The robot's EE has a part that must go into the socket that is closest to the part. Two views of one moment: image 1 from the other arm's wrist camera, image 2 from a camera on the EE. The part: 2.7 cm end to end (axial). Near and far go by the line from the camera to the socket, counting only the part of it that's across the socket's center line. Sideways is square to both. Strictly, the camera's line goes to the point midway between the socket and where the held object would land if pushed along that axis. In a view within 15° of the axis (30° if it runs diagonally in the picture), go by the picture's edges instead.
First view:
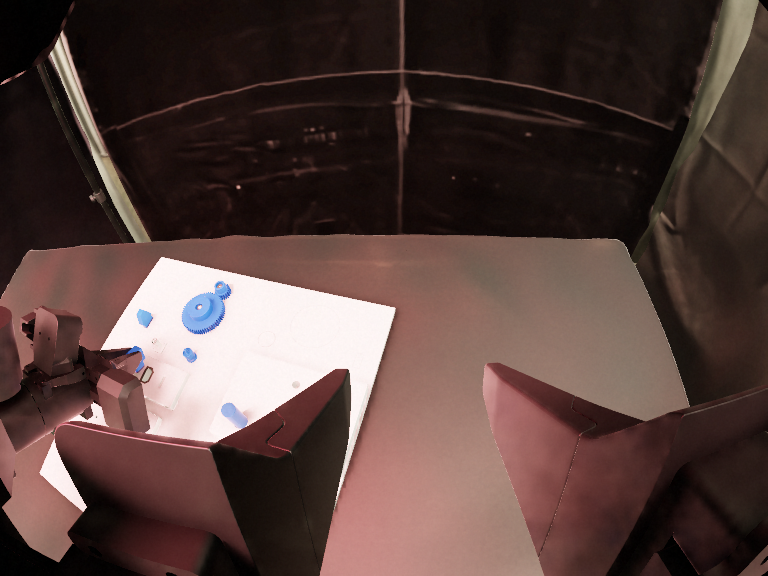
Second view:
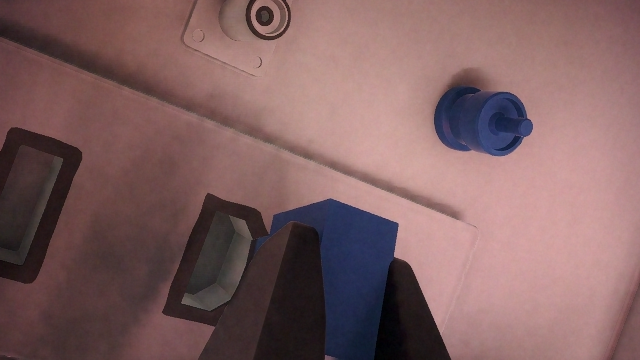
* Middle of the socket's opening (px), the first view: (147, 375)
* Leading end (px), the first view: (139, 368)
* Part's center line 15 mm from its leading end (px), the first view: (135, 359)
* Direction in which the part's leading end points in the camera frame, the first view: [-0.07, 0.84, 0.53]
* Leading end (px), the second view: (261, 294)
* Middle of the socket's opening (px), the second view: (222, 264)
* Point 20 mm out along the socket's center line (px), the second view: (261, 295)
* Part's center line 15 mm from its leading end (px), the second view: (308, 288)
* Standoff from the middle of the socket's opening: 19 mm
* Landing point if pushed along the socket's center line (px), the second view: (224, 265)
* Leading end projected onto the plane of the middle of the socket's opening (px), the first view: (147, 375)

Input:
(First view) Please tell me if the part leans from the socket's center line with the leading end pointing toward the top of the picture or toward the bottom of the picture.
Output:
Down

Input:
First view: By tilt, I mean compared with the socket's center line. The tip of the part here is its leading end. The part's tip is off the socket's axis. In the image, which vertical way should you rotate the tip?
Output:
Up
